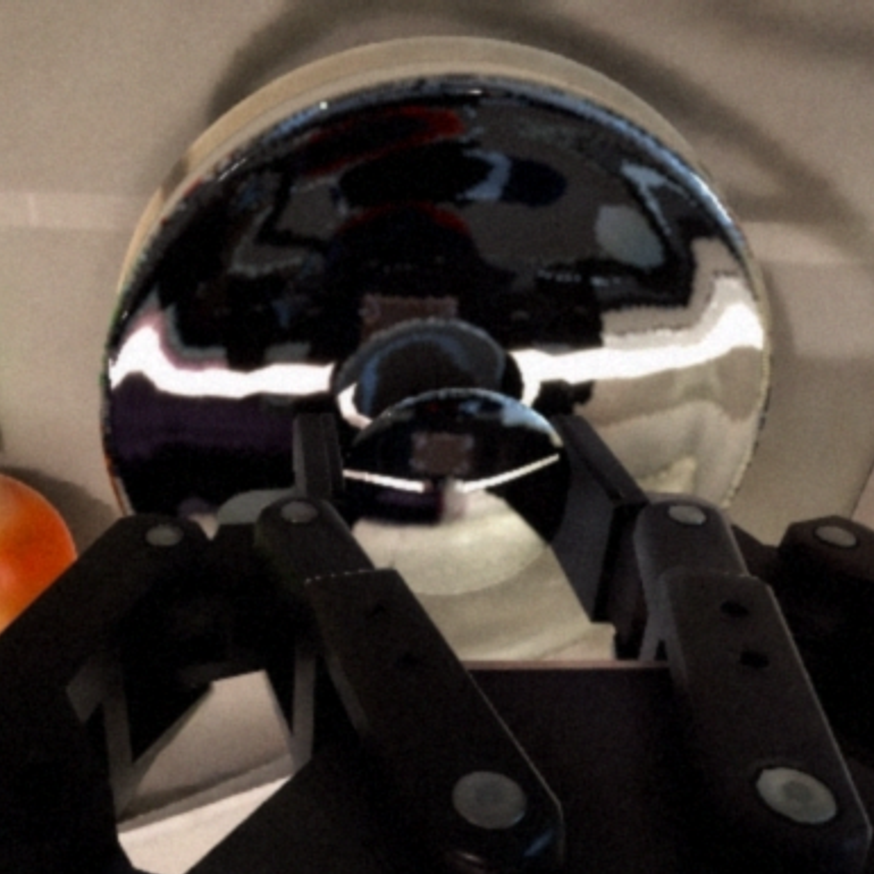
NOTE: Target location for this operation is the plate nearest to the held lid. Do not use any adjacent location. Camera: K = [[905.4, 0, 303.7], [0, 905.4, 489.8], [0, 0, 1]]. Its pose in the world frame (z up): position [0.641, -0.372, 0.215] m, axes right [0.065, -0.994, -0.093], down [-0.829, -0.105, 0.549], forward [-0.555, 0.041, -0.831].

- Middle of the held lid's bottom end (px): (422, 400)
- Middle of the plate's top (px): (424, 389)
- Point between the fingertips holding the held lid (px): (435, 460)
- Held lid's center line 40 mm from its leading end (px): (452, 500)
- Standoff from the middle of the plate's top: 28.4 mm
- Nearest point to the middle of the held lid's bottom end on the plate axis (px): (427, 449)
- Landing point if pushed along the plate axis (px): (420, 344)
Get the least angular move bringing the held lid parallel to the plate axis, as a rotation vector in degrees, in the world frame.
[-6, -3, 0]
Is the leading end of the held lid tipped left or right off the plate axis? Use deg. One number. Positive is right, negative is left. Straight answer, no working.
-6
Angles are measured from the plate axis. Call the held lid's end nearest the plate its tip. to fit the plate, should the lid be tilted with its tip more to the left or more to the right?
right
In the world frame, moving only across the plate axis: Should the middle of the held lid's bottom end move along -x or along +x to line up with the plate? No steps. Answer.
-x
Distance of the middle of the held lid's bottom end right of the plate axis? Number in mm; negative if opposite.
-0.6
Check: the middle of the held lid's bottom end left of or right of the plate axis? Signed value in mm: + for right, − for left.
-0.6
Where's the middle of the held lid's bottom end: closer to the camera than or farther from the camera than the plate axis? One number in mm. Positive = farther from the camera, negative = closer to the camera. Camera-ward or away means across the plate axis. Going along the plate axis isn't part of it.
-11.8
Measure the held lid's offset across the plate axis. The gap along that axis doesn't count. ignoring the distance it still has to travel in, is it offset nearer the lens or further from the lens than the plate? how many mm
nearer the lens, 11.8 mm
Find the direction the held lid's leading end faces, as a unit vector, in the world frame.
[-0.05, 0.10, -0.99]
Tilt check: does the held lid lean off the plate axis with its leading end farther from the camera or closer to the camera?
Farther
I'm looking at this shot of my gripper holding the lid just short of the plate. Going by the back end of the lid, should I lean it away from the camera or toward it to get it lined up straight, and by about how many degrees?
Away from the camera, 2°
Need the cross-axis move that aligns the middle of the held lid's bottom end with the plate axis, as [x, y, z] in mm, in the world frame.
[-11.5, -2.6, 0.0]
